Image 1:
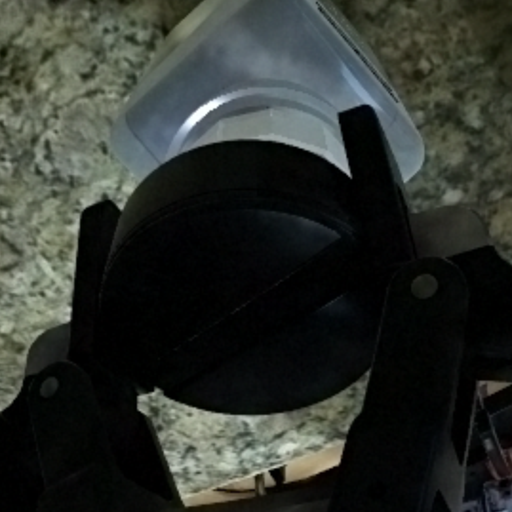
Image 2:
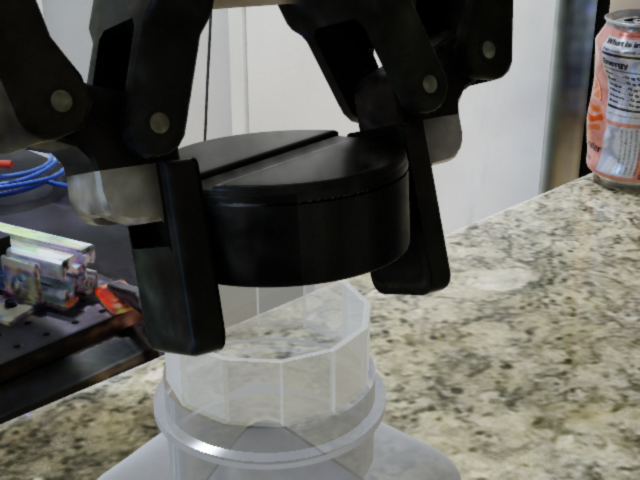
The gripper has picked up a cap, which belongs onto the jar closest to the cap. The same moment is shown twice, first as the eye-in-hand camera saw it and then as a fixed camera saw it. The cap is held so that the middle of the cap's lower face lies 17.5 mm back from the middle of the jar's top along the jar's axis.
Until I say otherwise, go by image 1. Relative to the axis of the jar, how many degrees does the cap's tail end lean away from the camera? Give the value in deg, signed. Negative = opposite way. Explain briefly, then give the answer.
If it were straight, the cap would be seen about 32° from end-on
It's seen about 39° from end-on
Its tail end leans 39 - 32 = 7° further from the camera, so its leading end points nearer to the camera
Answer: 7
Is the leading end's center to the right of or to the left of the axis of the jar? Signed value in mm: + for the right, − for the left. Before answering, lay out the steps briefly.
Leading end at (248, 254), jar at (267, 231)
Gap along the axis ≈ 17.5 mm
Pushed straight on, it lands at (250, 212)
Its miss has a component of 17.6 px to the left
Scale that way ≈ 4.46 px/mm
Offset = 17.6 / 4.46 = 3.9 mm
Answer: -3.9
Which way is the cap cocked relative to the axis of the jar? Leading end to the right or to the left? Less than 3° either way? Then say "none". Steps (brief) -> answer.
Leading end at (248, 254)
20 mm back along its center line: (247, 326)
If it were straight, that would be at (244, 316)
The difference has a component of 3.1 px to the right
At about 5.72 px/mm, that's 3.1 / 5.72 = 0.5 mm
Its tail end leans asin(0.5 / 20) = 1° that way, so its leading end points to the left
Answer: none
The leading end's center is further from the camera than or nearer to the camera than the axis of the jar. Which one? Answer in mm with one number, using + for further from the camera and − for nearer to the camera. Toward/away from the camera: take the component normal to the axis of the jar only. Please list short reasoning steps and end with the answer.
Image 1: leading end at (248, 254), jar at (267, 231)
Image 2: leading end at (286, 246), jar at (267, 310)
Let g be the gap along the axis, d the offset away from image 1's camera, and s the offset to the right in image 1
s ≈ -3.9 mm
In image 1 it looks 4.6 mm out along the axis: 0.5 g + 0.86 d + 0.02 s = 4.6
In image 2 it looks 13.6 mm out along the axis: 0.89 g + 0.46 d - 0.06 s = 13.6
Solving: g = 17.5 mm, d = -4.7 mm
Answer: -4.7
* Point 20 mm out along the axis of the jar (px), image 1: (267, 282)
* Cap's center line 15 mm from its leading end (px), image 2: (282, 179)
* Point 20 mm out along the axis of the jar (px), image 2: (265, 228)
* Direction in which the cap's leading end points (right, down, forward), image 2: [0.05, 0.95, 0.30]
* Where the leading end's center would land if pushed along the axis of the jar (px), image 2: (287, 318)
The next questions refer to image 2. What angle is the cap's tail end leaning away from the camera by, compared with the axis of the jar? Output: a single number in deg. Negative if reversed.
6
